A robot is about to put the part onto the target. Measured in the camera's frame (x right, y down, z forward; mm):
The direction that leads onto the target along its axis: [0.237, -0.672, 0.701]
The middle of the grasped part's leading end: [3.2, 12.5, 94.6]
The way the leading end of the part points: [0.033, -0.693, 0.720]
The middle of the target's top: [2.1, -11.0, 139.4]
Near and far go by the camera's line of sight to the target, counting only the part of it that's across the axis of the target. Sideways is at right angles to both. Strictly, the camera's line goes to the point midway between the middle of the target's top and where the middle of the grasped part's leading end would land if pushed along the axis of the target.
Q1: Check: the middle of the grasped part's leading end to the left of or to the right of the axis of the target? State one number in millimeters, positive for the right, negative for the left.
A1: +9

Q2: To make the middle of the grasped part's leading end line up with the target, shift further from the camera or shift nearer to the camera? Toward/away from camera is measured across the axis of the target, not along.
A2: further

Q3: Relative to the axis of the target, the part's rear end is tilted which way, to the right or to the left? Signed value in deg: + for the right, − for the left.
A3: +12
